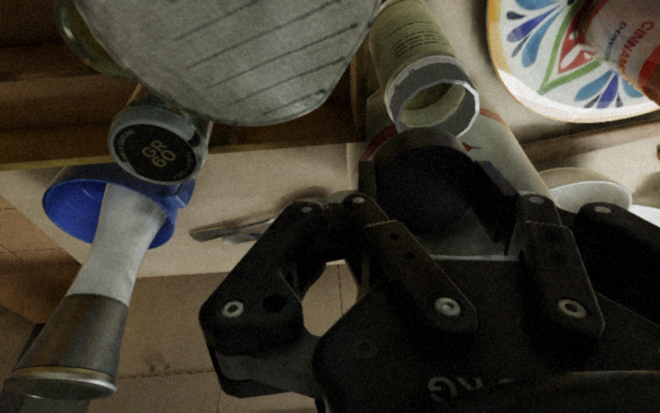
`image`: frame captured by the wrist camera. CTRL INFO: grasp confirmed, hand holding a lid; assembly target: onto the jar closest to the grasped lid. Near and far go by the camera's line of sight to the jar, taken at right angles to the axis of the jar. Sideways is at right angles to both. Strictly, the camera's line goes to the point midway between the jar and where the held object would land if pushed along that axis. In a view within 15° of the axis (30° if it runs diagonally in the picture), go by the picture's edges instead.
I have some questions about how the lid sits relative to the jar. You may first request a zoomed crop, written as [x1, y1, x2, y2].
[320, 50, 550, 280]
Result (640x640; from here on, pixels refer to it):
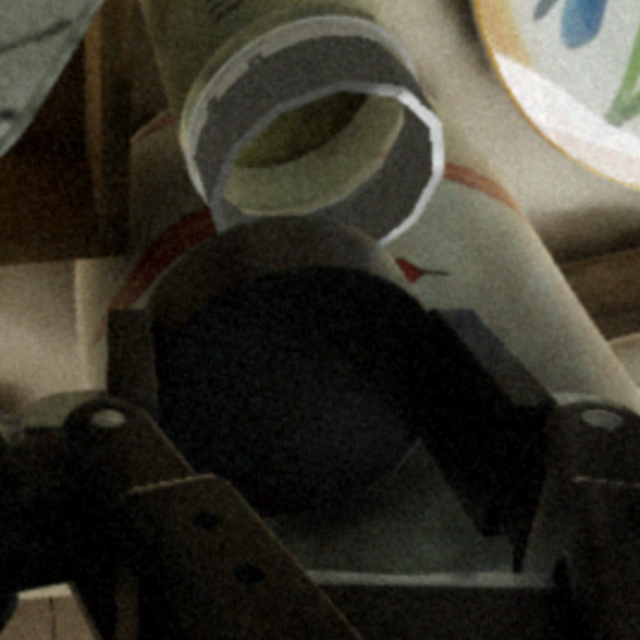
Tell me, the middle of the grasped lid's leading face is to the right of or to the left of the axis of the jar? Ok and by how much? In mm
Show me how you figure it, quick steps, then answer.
Leading end at (269, 345), jar at (327, 189)
Gap along the axis ≈ 27.1 mm
Pushed straight on, it lands at (239, 249)
Its miss has a component of 103.6 px left
Scale that way ≈ 5.43 px/mm
Offset = 103.6 / 5.43 = 19.1 mm
Answer: 19.1 mm left
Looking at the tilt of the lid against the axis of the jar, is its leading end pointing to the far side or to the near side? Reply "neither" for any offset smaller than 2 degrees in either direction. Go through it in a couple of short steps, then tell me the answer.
If it were straight, the lid would be seen about 47° from end-on
It's seen about 32° from end-on
Its tail end leans 47 - 32 = 15° to the near side, so its leading end points to the far side
Answer: Far side
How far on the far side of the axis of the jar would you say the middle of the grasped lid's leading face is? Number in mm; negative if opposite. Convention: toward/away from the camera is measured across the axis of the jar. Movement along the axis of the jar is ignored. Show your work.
Leading end at (269, 345), jar at (327, 189)
Gap along the axis ≈ 27.1 mm
Pushed straight on, it lands at (239, 249)
Its miss has a component of 21.9 px to the far side
Scale that way ≈ 3.93 px/mm
Offset = 21.9 / 3.93 = 5.6 mm
Answer: 5.6
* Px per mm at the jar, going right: 5.7
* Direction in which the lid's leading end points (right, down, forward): [0.01, -0.57, 0.82]
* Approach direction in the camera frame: [-0.06, -0.76, 0.65]
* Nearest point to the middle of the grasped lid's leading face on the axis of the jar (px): (368, 283)
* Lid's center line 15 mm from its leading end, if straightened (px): (289, 406)
